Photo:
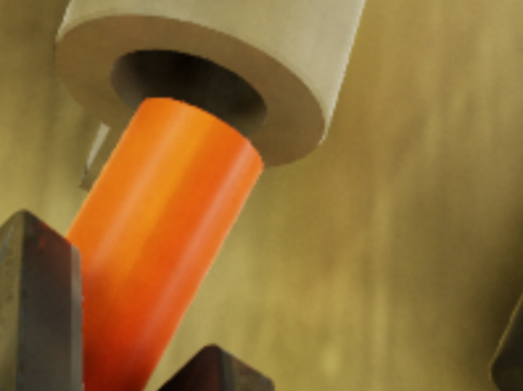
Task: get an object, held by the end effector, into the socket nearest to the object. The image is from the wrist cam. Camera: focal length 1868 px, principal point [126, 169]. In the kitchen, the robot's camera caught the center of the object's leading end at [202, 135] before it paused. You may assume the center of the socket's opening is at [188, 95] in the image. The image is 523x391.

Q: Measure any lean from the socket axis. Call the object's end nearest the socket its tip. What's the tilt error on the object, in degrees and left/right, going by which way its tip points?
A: 10° right
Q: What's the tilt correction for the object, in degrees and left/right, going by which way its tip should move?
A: 10° left
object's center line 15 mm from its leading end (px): [133, 260]
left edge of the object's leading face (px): [141, 103]
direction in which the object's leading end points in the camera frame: [0.47, -0.83, 0.30]
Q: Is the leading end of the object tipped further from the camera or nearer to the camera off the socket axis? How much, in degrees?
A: 7° nearer
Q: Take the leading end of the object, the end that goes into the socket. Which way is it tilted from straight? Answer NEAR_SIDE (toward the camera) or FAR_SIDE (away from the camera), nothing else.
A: NEAR_SIDE
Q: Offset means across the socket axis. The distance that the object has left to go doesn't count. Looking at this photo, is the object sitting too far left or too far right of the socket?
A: It's sitting too far right.
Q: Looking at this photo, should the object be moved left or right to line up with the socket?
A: It should be moved left.
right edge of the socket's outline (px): [266, 121]
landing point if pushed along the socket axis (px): [215, 93]
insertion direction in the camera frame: [0.29, -0.85, 0.43]
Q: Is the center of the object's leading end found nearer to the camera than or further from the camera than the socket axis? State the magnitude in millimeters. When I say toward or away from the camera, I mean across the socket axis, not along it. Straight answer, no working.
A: 2 mm nearer
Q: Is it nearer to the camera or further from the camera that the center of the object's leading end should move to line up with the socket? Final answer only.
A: further
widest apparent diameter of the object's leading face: 137 px
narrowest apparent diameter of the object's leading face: 46 px
